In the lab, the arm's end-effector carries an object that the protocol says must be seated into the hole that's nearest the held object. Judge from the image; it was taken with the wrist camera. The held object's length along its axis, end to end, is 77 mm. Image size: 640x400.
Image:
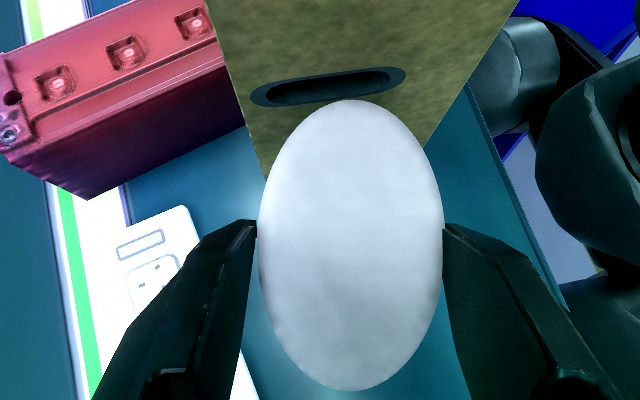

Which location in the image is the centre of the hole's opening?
(328, 88)

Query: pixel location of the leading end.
(353, 100)

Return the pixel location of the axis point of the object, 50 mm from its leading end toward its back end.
(350, 280)

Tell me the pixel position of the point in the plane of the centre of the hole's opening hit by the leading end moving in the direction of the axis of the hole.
(349, 79)

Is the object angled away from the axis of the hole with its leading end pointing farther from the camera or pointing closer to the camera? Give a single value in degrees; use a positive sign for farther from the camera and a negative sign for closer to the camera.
-4.3

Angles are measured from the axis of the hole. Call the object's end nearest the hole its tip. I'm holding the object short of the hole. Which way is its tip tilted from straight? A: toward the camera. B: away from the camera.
A

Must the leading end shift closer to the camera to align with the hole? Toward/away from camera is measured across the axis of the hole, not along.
No

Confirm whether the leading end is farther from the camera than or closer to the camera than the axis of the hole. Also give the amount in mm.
Closer, 2 mm

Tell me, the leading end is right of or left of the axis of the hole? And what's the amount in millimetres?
Right, 6 mm

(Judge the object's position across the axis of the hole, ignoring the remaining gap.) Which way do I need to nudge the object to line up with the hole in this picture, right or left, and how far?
Left, 6 mm

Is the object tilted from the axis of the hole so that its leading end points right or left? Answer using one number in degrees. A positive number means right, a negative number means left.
+11.7

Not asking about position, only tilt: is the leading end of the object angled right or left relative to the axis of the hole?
Right
